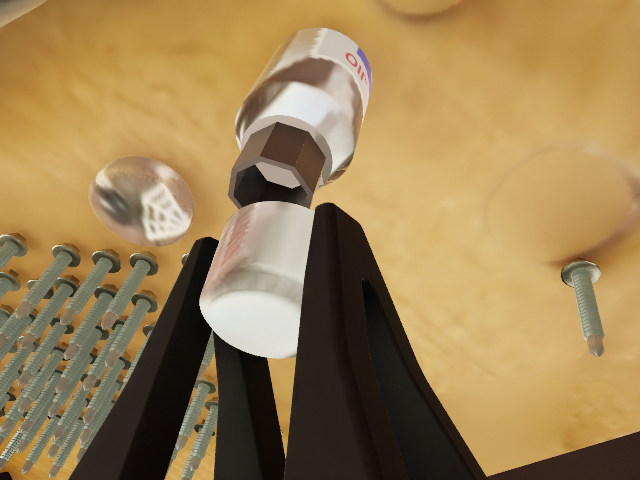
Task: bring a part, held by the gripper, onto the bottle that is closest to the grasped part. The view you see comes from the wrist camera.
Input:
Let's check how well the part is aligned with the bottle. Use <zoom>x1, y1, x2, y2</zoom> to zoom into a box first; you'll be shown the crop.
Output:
<zoom>160, 90, 450, 380</zoom>
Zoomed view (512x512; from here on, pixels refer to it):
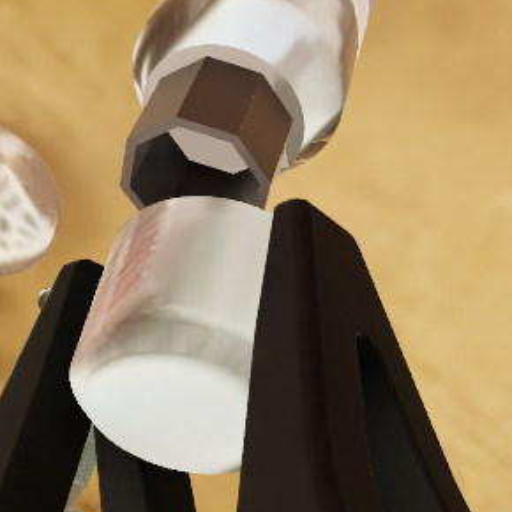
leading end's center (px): (221, 277)
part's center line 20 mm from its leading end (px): (183, 413)
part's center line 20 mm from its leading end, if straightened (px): (176, 401)
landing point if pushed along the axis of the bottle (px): (256, 182)
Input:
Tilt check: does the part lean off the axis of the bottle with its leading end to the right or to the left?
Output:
left
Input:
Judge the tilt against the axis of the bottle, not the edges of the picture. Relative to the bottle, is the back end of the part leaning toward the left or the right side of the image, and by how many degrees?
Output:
Toward the right side, 3 degrees
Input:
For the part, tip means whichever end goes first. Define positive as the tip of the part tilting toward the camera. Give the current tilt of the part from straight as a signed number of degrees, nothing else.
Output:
5
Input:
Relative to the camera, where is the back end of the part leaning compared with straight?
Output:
Away from the camera
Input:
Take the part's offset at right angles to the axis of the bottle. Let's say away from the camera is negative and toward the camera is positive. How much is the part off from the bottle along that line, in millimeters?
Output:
+4.5 mm
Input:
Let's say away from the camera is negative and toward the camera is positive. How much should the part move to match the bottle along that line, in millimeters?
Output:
-4.5 mm
